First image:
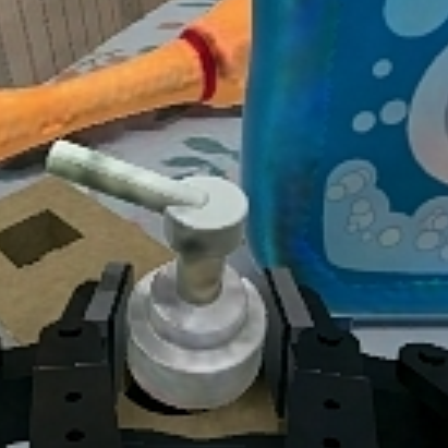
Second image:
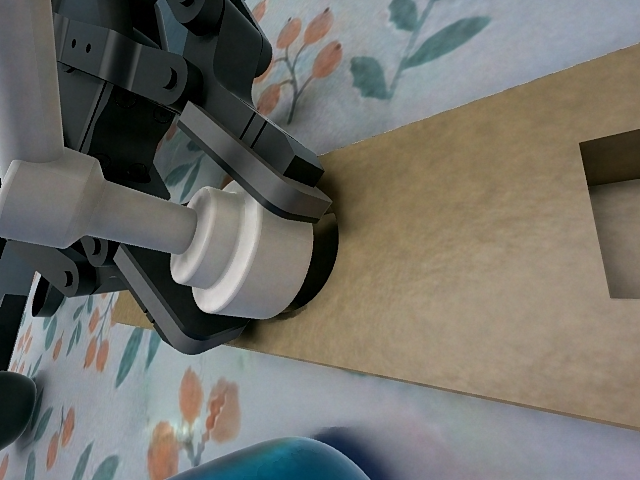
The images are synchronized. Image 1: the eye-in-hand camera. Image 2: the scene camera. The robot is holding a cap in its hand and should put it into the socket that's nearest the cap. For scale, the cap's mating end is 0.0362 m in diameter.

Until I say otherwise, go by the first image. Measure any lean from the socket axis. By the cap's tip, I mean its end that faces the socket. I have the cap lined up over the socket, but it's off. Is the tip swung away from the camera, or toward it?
Away from the camera.
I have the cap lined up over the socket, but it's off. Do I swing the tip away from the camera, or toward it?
Toward the camera.
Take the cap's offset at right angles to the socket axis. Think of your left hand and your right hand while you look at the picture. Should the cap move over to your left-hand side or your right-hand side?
It should move over to the left-hand side.
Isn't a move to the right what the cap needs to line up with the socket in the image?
No
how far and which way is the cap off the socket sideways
3.5 mm right
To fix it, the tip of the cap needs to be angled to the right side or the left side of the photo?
It needs to be angled to the right side.
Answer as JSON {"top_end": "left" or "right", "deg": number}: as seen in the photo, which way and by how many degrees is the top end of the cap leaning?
{"top_end": "right", "deg": 5}
